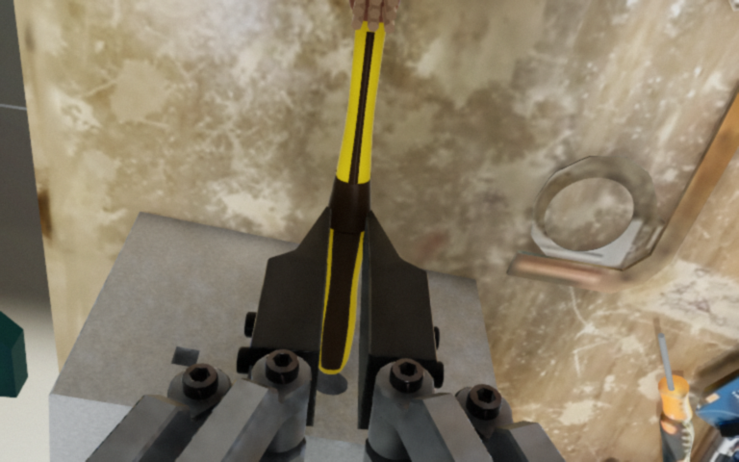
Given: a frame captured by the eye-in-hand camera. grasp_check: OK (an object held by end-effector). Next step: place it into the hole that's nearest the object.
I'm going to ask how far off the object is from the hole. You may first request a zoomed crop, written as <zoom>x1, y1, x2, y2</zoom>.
<zoom>280, 280, 420, 420</zoom>
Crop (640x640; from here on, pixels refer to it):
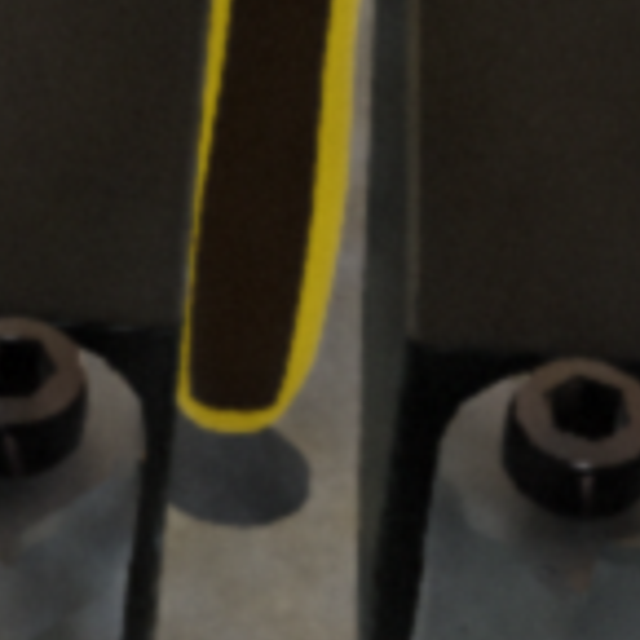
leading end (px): (229, 417)
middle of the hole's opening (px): (225, 467)
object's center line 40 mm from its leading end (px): (275, 28)
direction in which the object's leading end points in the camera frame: [-0.11, 0.73, 0.68]
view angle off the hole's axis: 43 deg
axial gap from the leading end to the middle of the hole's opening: 1.3 mm
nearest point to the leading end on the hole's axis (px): (229, 455)

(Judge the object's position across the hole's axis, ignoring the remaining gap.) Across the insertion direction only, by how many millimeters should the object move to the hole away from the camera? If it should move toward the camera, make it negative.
-3.4 mm

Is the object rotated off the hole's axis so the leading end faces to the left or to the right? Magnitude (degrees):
right, 6 deg

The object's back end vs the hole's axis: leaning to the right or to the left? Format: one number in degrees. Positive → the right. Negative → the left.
-6

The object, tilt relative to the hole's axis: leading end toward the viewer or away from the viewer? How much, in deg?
away, 9 deg
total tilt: 11 deg
